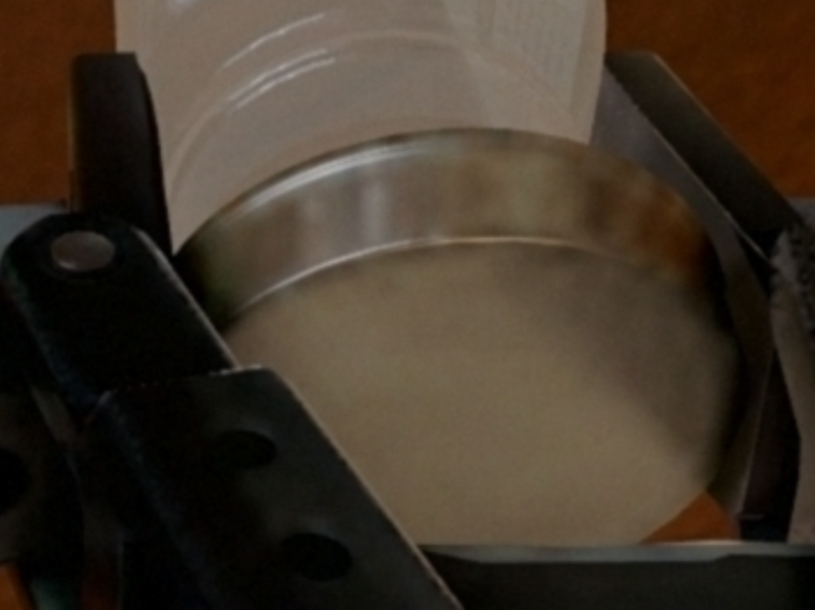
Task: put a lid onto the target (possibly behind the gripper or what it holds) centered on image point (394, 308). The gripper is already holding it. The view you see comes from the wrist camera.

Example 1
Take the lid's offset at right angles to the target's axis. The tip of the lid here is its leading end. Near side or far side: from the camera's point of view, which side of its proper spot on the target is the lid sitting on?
Near side
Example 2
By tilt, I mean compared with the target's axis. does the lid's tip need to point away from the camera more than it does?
yes
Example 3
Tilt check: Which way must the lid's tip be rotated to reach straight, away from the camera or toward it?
The tip must be rotated 11° away from the camera.
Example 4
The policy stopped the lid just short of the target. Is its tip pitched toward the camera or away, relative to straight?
Its tip is pitched toward the camera.
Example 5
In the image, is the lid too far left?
No
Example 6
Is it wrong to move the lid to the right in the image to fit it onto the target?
Yes
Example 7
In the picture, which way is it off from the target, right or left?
right
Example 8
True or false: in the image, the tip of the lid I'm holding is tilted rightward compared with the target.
True
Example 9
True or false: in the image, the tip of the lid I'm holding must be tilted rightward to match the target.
False
